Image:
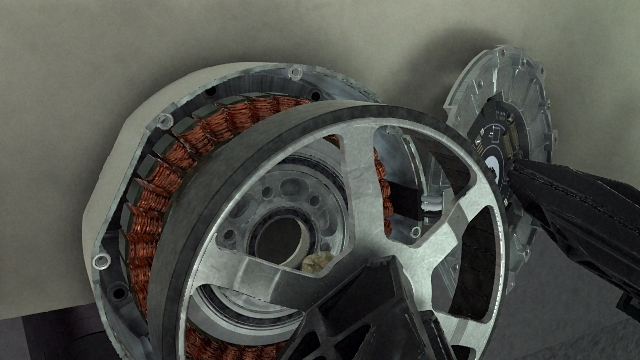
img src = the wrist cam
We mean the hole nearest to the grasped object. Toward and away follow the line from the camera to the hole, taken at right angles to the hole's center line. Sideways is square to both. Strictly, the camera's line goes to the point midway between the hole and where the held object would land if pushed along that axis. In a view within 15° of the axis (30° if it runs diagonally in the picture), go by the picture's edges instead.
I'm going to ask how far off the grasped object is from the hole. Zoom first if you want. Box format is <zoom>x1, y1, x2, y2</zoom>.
<zoom>260, 200, 390, 330</zoom>
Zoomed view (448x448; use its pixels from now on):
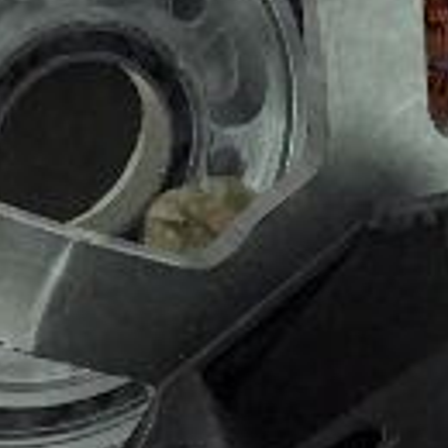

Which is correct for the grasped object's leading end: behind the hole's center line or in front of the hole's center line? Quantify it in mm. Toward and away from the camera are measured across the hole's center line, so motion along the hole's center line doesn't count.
4.7 mm behind
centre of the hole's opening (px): (81, 153)
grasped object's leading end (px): (179, 224)
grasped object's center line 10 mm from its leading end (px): (244, 273)
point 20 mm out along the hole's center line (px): (206, 245)
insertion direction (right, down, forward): [-0.48, -0.21, 0.85]
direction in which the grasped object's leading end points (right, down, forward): [-0.47, -0.20, 0.86]
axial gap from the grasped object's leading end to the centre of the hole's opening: 9.5 mm
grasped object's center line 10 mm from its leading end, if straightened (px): (247, 274)
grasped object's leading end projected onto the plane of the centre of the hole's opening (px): (122, 182)
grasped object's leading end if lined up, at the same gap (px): (136, 194)
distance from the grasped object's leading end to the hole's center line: 4.7 mm
